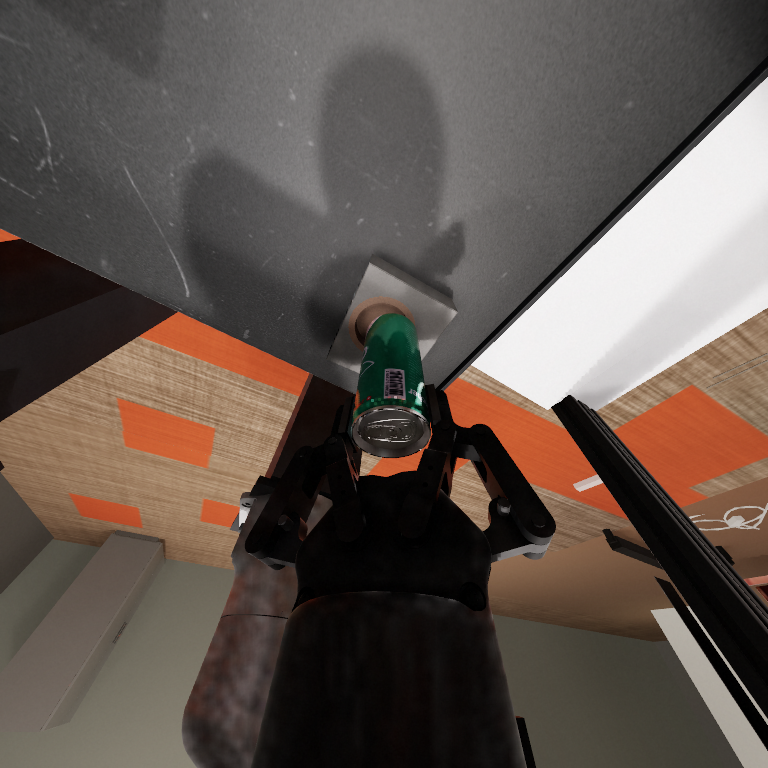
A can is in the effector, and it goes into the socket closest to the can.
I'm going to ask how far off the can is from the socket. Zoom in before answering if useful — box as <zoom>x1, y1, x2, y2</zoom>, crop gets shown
<zoom>300, 230, 510, 440</zoom>
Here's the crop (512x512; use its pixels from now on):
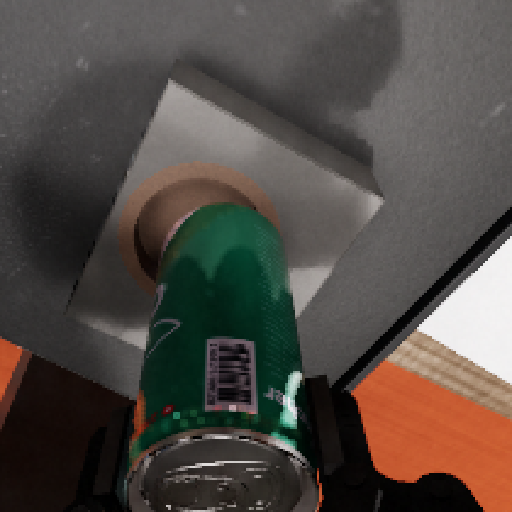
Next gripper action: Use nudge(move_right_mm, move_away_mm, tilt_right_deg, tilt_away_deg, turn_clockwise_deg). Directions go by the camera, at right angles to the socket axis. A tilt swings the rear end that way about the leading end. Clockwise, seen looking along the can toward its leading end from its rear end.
nudge(-10.3, -2.9, 0, -2, 0)
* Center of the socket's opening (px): (199, 243)
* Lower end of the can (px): (223, 252)
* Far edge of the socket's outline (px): (197, 299)
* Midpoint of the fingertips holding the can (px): (223, 420)
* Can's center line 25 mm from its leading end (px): (223, 284)
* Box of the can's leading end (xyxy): [168, 201, 278, 298]
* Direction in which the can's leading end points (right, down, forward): [0.03, -0.65, 0.76]
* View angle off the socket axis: 27 degrees
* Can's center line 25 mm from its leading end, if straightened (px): (223, 282)
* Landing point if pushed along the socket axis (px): (223, 250)
